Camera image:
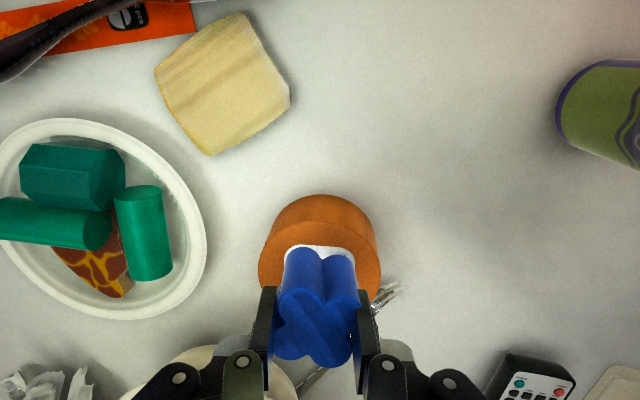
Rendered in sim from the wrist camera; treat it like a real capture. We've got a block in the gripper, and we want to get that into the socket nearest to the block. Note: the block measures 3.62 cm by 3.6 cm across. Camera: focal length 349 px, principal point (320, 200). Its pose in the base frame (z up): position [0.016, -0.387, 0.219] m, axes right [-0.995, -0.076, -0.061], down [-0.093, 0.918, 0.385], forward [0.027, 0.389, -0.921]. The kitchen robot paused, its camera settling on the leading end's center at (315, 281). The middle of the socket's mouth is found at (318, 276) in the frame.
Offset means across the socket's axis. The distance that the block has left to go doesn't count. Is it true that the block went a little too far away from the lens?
No
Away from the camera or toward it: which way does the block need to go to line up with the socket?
away
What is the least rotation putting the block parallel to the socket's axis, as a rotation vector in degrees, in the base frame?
[-5, 4, 0]
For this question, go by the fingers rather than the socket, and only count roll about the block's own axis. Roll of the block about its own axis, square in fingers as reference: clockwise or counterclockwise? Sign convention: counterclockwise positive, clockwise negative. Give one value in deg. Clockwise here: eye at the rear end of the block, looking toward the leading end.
-12
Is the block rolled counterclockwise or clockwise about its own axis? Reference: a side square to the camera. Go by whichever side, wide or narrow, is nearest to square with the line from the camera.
Clockwise
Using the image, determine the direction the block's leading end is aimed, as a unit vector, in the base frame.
[0.06, 0.09, -0.99]
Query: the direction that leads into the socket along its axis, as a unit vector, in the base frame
[0.00, 0.00, -1.00]
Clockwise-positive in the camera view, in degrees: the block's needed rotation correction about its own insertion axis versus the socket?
-11°
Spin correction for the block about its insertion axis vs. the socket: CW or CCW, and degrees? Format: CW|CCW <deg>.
CCW 11
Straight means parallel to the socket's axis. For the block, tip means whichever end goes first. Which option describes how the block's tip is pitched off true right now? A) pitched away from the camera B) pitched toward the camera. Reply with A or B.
A
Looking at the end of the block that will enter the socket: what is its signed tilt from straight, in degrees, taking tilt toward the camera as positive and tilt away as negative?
-6°
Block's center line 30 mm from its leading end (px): (315, 316)
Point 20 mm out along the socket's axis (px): (316, 297)
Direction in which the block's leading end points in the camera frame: [-0.01, -0.30, 0.95]
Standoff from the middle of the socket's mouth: 27.3 mm
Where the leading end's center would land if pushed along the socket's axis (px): (319, 253)
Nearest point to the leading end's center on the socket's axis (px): (315, 306)
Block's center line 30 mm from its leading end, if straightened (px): (310, 321)
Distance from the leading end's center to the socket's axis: 16.2 mm
